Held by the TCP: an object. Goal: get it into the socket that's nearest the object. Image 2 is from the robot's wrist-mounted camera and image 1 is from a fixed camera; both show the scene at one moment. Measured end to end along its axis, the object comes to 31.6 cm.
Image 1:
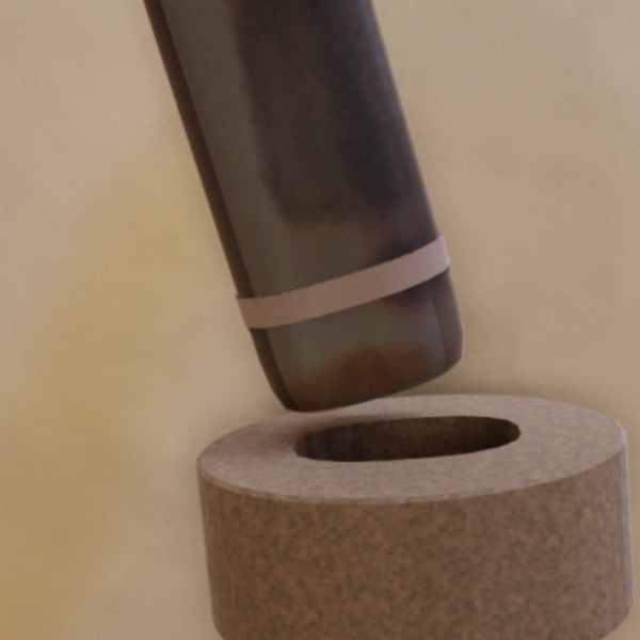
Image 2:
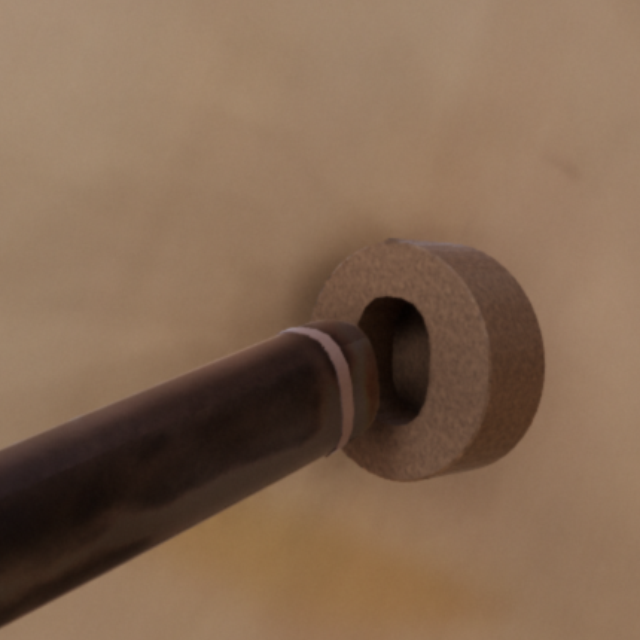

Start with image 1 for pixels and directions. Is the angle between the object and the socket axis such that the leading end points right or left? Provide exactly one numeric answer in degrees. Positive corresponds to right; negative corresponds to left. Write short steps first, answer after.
Leading end at (374, 380)
50 mm back along its center line: (274, 57)
If it were straight, that would be at (346, 44)
The difference has a component of 70.6 px left
At about 6.95 px/mm, that's 70.6 / 6.95 = 10.2 mm
Its tail end leans asin(10.2 / 50) = 12° that way, so its leading end points right
Final answer: +12
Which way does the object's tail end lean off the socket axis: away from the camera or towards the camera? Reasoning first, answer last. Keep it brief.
If it were straight, the object would be seen about 80° from end-on
It's seen about 73° from end-on
Its tail end leans 80 - 73 = 7° towards the camera, so its leading end points away from the camera
Final answer: Towards
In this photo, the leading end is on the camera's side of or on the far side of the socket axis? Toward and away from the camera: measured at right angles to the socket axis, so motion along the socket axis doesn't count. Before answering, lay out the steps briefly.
Image 1: leading end at (374, 380), socket at (405, 437)
Image 2: leading end at (347, 373), socket at (390, 360)
Let g be the gap along the axis, d the offset away from image 1's camera, and s the offset to the right in image 1
s ≈ -4.0 mm
In image 1 it looks 8.9 mm out along the axis: 0.97 g + 0.23 d = 8.9
In image 2 it looks 11.3 mm out along the axis: 0.65 g + 0.75 d - 0.15 s = 11.3
Solving: g = 7.3 mm, d = 7.9 mm
Final answer: Far side
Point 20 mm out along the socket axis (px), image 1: (395, 301)
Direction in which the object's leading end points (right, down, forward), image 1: [0.30, 0.93, 0.23]
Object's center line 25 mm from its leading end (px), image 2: (287, 401)
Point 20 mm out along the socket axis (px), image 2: (338, 364)
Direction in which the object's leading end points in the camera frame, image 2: [0.65, -0.16, 0.74]
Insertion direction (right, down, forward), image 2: [0.74, 0.05, 0.67]
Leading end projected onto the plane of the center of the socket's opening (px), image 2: (366, 371)
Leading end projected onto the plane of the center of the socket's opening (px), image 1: (377, 427)
